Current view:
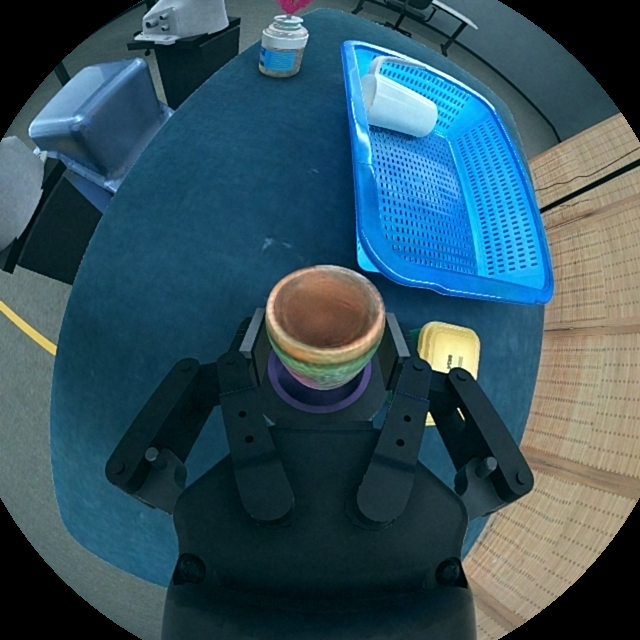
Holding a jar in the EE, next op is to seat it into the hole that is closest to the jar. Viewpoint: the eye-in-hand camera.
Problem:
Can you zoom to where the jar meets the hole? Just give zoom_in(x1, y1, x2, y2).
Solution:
zoom_in(220, 280, 410, 470)
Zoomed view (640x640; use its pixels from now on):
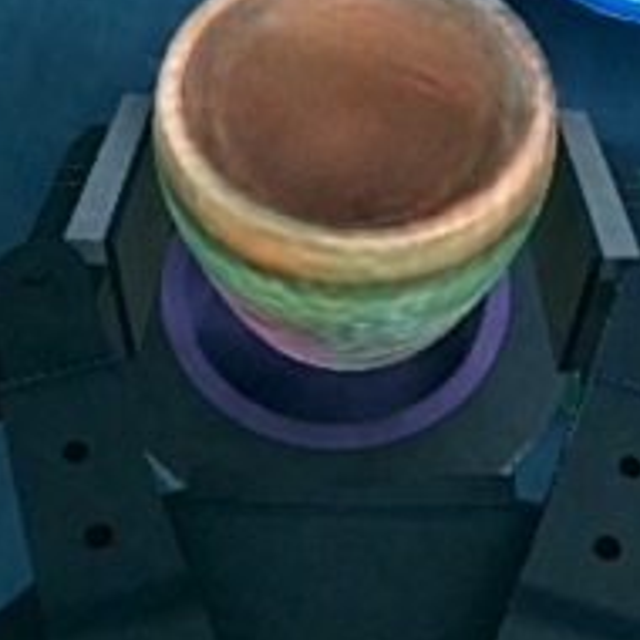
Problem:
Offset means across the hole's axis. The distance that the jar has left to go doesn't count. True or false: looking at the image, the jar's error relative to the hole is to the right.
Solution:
True
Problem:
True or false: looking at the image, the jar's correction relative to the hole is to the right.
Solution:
False
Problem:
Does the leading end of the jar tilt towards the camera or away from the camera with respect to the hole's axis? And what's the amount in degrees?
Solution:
2.1° towards
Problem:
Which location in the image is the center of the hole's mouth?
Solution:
(335, 278)
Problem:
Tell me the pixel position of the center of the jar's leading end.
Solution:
(349, 263)
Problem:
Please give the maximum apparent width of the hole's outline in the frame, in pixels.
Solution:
304
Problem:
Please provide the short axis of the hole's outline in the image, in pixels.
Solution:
270
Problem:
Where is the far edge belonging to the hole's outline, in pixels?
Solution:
(343, 153)
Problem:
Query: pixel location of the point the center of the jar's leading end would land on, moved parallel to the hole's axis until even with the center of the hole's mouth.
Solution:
(348, 280)
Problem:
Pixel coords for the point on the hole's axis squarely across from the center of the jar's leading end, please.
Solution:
(336, 261)
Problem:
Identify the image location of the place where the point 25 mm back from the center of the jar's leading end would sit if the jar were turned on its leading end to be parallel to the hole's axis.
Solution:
(354, 192)
